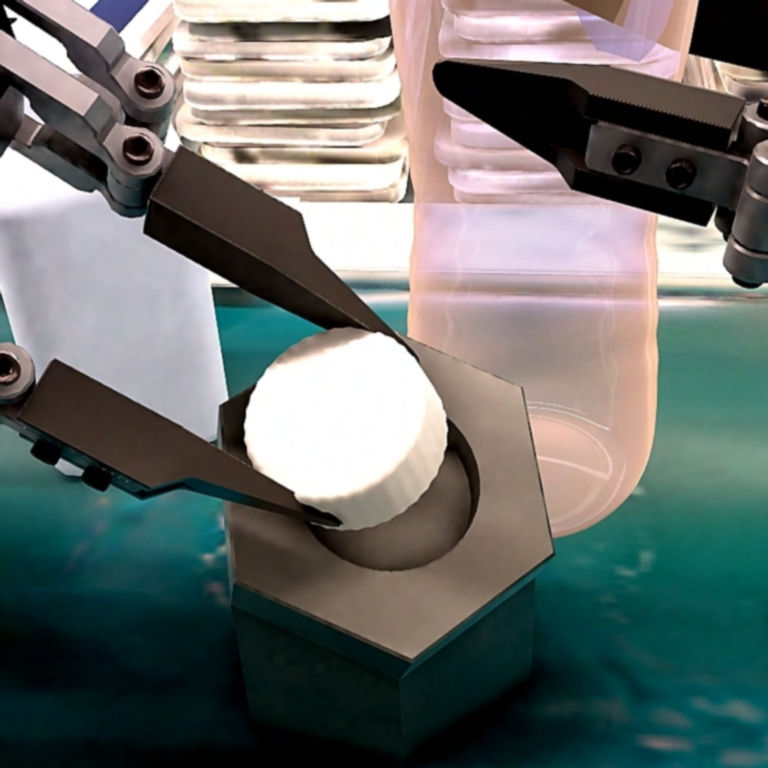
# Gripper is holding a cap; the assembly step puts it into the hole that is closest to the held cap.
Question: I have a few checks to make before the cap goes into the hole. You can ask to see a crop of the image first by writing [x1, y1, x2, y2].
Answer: [150, 330, 560, 740]
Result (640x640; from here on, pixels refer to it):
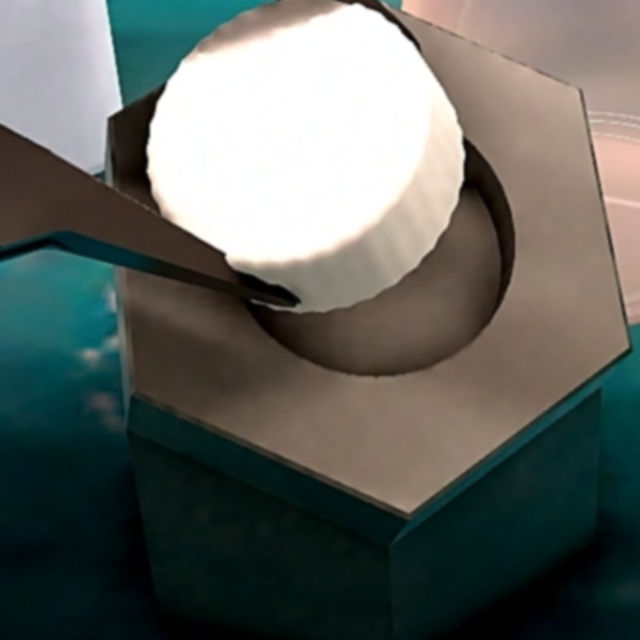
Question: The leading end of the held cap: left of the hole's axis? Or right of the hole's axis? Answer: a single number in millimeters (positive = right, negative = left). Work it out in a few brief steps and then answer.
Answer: Leading end at (325, 176), hole at (369, 232)
Gap along the axis ≈ 10.4 mm
Pushed straight in, it lands at (315, 206)
Its miss has a component of 59.8 px left
Scale that way ≈ 7.62 px/mm
Offset = 59.8 / 7.62 = 7.8 mm
Answer: -7.8
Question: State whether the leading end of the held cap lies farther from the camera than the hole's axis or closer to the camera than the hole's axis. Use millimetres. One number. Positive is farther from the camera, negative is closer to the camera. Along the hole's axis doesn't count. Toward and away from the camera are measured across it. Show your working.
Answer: Leading end at (325, 176), hole at (369, 232)
Gap along the axis ≈ 10.4 mm
Pushed straight in, it lands at (315, 206)
Its miss has a component of 4.8 px farther from the camera
Scale that way ≈ 7.05 px/mm
Offset = 4.8 / 7.05 = 0.7 mm
Answer: 0.7
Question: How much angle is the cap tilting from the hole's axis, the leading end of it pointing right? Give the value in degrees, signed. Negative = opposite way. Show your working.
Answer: Leading end at (325, 176)
10 mm back along its center line: (298, 143)
If it were straight, that would be at (336, 145)
The difference has a component of 36.4 px left
At about 8.2 px/mm, that's 36.4 / 8.2 = 4.4 mm
Its rear end leans asin(4.4 / 10) = 26° that way, so its leading end points right
Answer: 26
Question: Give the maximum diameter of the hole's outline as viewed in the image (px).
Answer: 298
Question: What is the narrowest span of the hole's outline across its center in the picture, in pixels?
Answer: 274
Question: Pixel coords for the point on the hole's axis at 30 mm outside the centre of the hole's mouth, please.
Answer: (407, 141)
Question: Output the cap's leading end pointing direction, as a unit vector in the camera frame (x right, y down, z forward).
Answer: [0.32, 0.45, 0.84]
